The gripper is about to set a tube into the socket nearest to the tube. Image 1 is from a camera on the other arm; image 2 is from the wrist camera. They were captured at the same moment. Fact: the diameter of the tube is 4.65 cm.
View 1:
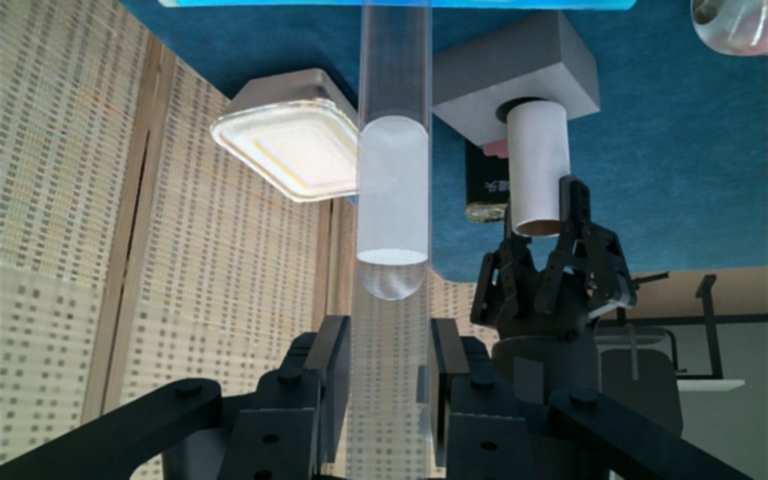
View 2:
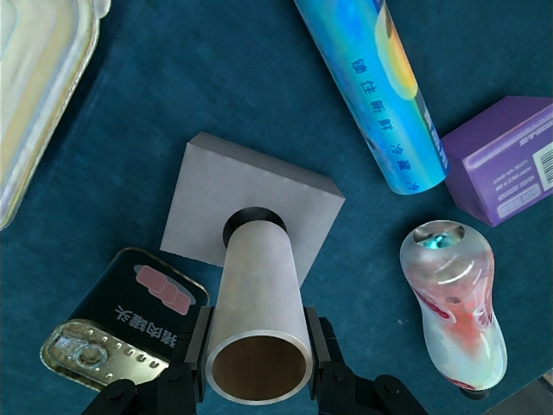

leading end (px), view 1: [536, 115]
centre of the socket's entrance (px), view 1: [524, 111]
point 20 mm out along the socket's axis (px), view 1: [526, 134]
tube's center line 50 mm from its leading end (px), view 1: [539, 172]
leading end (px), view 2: [259, 248]
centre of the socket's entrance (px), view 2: [255, 236]
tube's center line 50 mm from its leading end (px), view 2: [259, 295]
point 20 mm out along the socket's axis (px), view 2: [254, 251]
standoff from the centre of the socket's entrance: 2 mm
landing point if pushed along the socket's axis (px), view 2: [259, 247]
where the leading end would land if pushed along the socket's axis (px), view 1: [536, 113]
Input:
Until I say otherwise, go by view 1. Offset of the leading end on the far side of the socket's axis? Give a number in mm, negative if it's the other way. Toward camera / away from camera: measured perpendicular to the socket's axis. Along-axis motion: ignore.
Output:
5
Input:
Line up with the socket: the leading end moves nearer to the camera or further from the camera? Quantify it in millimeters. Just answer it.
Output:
nearer, 5 mm
